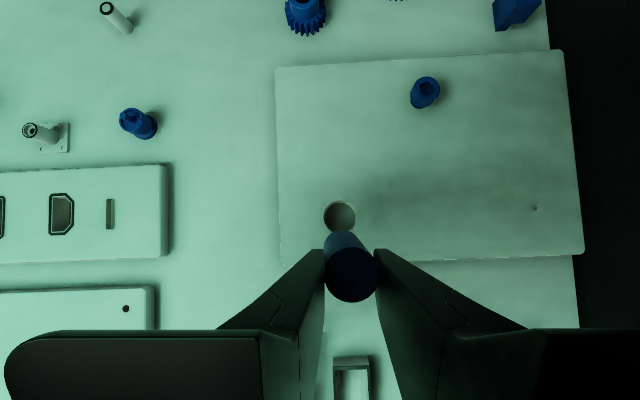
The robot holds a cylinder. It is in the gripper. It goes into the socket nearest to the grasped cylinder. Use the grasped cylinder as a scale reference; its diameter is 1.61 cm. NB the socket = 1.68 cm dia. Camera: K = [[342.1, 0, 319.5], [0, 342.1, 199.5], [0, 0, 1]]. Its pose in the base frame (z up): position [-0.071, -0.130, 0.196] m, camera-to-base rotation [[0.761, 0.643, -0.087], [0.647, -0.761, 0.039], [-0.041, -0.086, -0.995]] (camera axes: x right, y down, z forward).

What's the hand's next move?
Swing the cylinder's upper end 6° up in the image, pivoting on its bottom. Shift the cylinder 14.4 mm up in the image. Then guide it straight in.
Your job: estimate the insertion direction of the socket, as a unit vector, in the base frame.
[0.00, 0.00, -1.00]
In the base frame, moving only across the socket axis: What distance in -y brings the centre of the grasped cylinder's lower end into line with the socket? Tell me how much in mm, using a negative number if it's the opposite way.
-10.8
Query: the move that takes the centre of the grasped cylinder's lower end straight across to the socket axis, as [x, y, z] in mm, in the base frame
[-9.5, 10.8, 0.0]
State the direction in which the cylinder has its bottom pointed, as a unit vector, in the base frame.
[-0.09, 0.06, -0.99]
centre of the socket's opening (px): (340, 216)
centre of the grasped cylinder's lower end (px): (342, 248)
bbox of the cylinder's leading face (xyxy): [323, 229, 360, 266]
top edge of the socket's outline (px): (340, 200)
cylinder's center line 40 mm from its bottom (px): (349, 268)
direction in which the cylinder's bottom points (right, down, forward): [0.01, -0.02, 1.00]
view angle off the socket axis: 2°
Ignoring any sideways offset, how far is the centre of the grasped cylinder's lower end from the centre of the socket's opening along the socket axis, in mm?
Can't tell exactly when looking along the axis: roughly 16 to 35 mm. A side view would help.
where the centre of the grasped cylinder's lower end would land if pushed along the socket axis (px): (340, 245)
